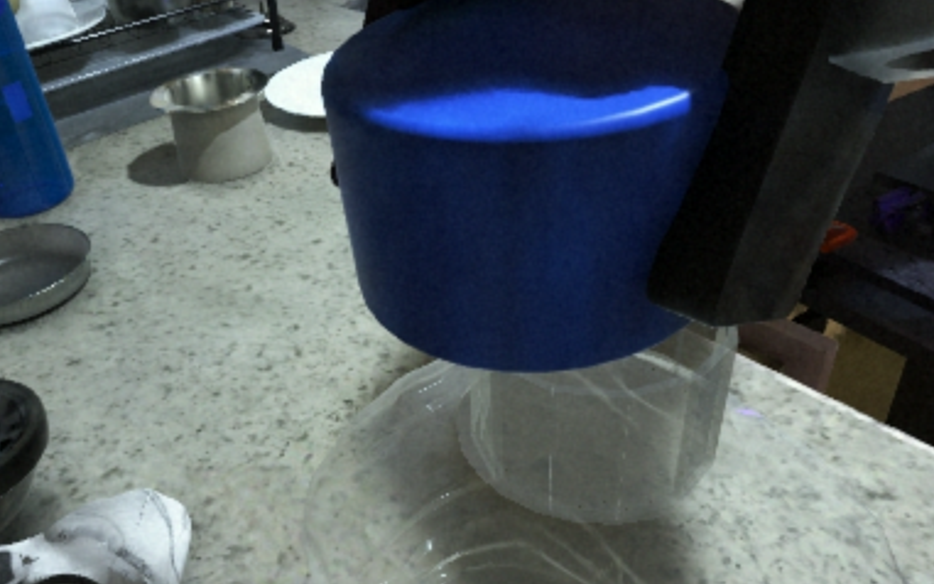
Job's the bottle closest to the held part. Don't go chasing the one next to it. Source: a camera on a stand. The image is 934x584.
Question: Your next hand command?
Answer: Shift the held part 8.2 mm to the right and 11.0 mm further from the camera. Then slide it straight on.
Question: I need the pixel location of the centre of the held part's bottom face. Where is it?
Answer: (534, 262)
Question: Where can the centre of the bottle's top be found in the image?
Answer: (598, 311)
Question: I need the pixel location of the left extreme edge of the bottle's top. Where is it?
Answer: (466, 308)
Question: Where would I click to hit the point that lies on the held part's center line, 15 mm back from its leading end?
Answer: (530, 144)
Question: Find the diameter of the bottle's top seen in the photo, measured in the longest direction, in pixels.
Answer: 270
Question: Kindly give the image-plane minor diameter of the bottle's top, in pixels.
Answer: 151
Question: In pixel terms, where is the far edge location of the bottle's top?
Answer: (597, 243)
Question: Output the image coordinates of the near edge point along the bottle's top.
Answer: (599, 398)
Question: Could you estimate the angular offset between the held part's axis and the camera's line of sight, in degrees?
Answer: 57
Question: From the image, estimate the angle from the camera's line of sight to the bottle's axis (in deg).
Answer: 55
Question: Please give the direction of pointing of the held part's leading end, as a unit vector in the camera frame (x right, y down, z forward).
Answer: [0.14, 0.76, 0.64]
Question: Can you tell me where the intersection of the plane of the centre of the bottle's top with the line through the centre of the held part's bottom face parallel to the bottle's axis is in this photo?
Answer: (534, 358)
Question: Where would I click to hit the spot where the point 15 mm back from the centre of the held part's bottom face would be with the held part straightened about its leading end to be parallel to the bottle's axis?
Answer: (535, 142)
